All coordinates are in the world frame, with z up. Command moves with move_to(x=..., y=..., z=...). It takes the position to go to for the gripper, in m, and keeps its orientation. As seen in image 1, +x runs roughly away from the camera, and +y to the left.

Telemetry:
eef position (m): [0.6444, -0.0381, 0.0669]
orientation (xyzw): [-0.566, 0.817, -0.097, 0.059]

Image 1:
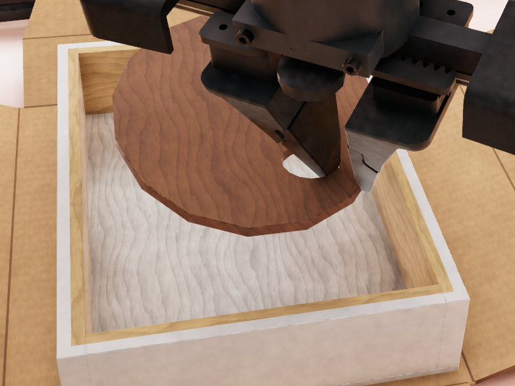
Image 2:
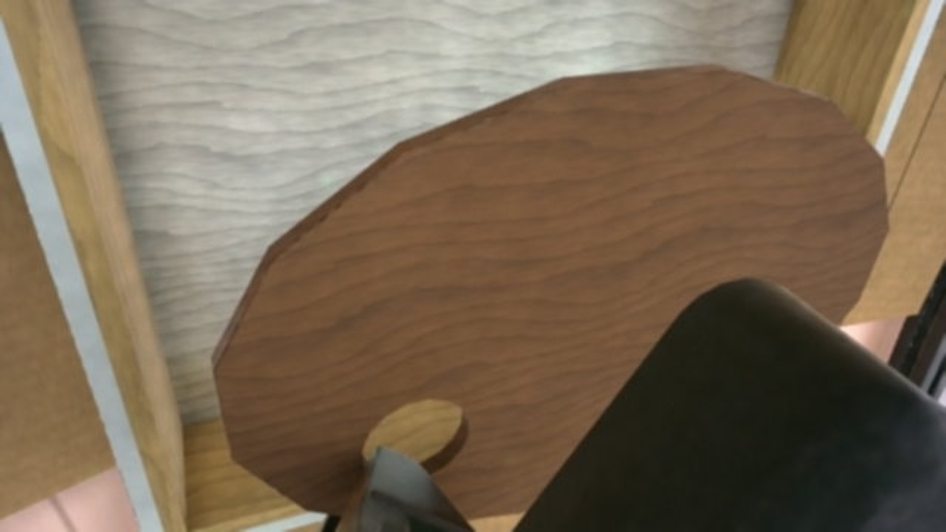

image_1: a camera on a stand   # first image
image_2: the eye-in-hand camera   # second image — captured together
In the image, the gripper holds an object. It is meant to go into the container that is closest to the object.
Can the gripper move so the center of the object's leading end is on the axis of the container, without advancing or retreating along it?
move_to(x=0.6401, y=-0.0336, z=0.0669)
